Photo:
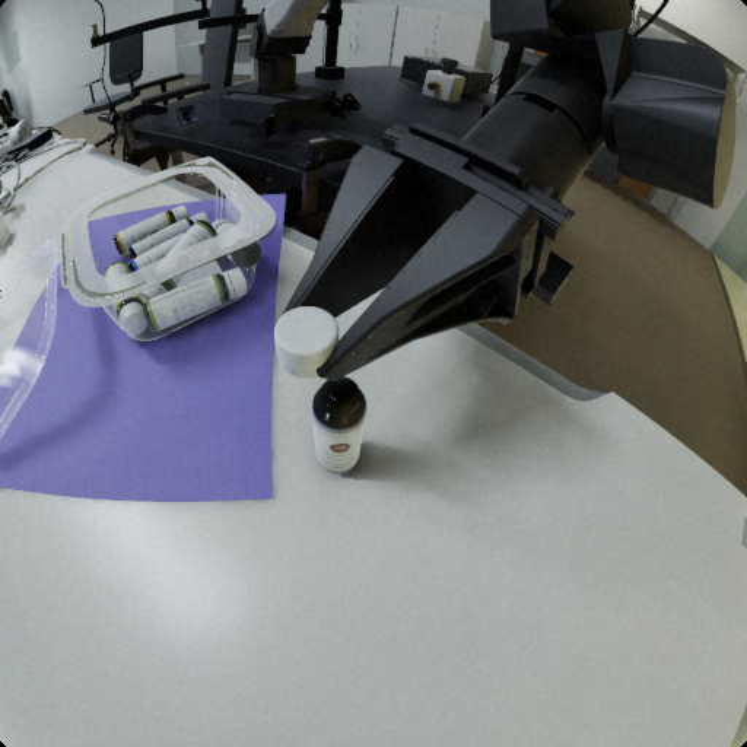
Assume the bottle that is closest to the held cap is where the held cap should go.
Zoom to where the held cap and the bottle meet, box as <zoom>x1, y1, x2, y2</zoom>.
<zoom>210, 280, 370, 440</zoom>
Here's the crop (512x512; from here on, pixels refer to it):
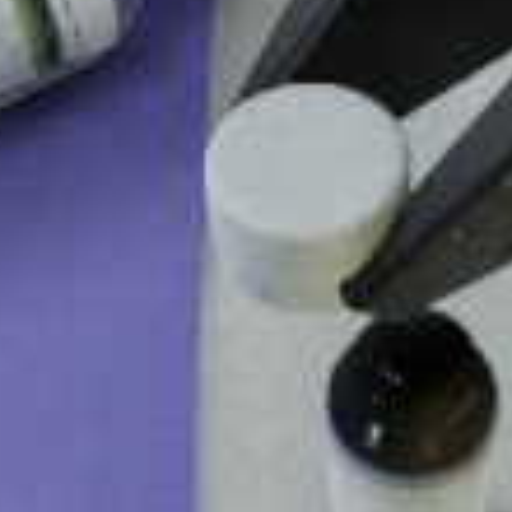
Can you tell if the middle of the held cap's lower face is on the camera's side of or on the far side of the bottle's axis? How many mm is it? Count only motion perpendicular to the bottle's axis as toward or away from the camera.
1.6 mm to the far side
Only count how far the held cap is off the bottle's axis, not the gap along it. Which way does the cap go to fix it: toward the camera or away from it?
Toward the camera, 1.6 mm.
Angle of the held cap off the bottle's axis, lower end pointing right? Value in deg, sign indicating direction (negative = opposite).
-0.6
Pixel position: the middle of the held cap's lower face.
[311, 235]
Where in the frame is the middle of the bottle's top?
[414, 358]
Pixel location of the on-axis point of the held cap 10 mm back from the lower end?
[307, 176]
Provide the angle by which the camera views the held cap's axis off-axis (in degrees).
37.5
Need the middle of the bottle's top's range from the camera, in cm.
14.6 cm
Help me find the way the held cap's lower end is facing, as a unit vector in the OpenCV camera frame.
[-0.11, 0.56, 0.82]
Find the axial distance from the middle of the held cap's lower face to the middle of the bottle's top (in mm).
23.8
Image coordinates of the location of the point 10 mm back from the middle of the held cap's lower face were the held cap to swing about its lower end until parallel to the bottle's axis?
[306, 176]
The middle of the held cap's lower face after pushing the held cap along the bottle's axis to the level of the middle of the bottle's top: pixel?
[319, 349]
